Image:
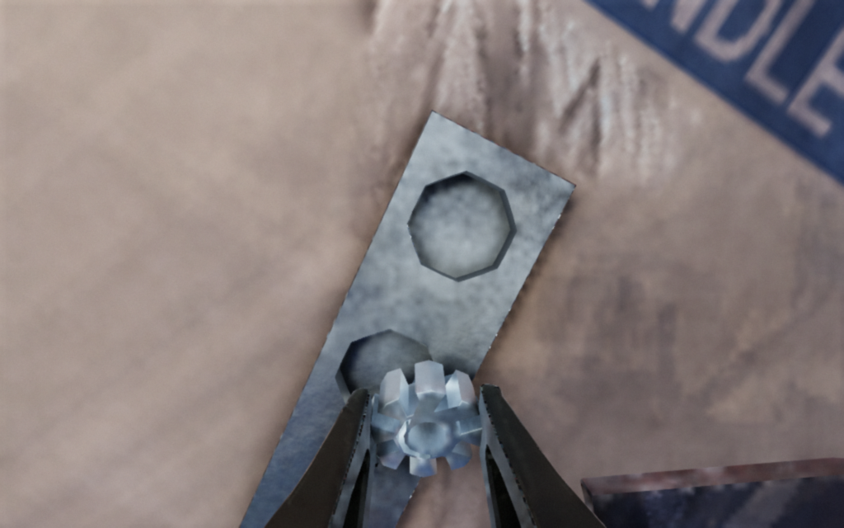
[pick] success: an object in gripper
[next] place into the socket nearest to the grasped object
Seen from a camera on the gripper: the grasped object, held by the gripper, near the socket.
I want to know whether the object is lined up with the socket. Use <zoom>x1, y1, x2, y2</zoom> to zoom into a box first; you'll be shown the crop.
<zoom>310, 240, 580, 510</zoom>
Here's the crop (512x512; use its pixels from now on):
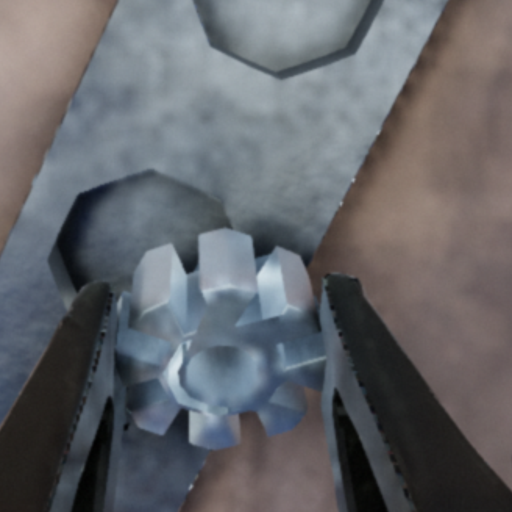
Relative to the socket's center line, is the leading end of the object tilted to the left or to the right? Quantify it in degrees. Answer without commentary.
1° left
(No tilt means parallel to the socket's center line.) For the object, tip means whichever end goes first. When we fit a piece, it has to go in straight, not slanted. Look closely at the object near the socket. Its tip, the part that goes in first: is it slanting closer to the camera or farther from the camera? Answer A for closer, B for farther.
A
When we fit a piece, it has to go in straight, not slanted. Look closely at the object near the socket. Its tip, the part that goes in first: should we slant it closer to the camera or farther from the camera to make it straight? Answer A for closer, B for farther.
B
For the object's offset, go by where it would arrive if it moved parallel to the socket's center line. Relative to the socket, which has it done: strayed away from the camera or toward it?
away
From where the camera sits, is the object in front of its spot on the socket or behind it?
behind
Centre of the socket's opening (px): [146, 264]
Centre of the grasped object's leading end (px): [218, 309]
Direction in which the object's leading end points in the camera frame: [-0.03, -0.39, 0.92]
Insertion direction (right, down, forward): [-0.03, -0.15, 0.99]
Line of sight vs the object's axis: 45°
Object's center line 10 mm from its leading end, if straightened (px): [221, 347]
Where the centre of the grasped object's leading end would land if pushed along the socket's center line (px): [216, 279]
